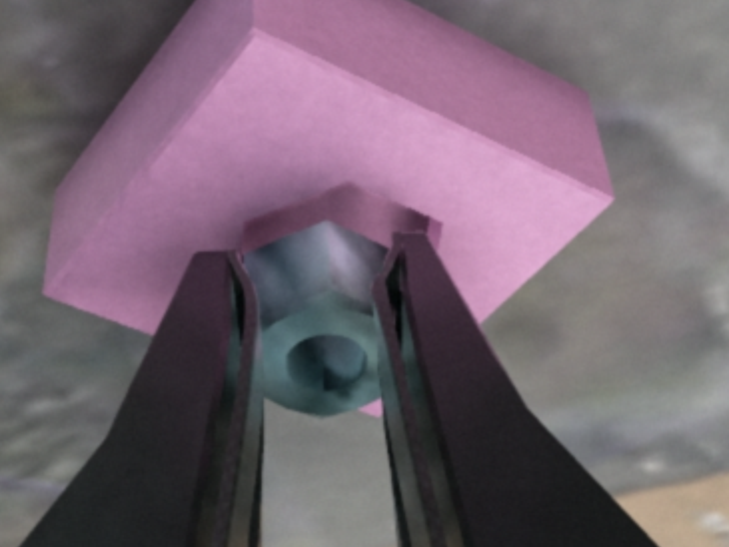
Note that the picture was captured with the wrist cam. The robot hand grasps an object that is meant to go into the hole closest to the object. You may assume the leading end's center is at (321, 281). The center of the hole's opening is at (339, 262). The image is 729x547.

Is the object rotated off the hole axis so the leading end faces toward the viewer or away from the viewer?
away
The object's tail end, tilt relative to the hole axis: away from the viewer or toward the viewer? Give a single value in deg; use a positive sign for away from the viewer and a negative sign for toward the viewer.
-4
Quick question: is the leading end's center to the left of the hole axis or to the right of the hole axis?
left
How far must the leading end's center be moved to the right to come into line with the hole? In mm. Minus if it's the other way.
2
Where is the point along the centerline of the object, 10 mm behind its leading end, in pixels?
(325, 355)
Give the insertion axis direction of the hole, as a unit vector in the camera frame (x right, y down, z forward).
[-0.06, -0.68, 0.73]
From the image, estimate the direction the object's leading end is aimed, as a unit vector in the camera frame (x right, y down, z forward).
[-0.06, -0.62, 0.78]
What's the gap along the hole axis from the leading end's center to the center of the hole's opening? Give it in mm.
3 mm
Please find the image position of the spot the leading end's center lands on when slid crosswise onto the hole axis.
(340, 281)
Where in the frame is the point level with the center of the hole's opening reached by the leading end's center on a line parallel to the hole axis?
(320, 262)
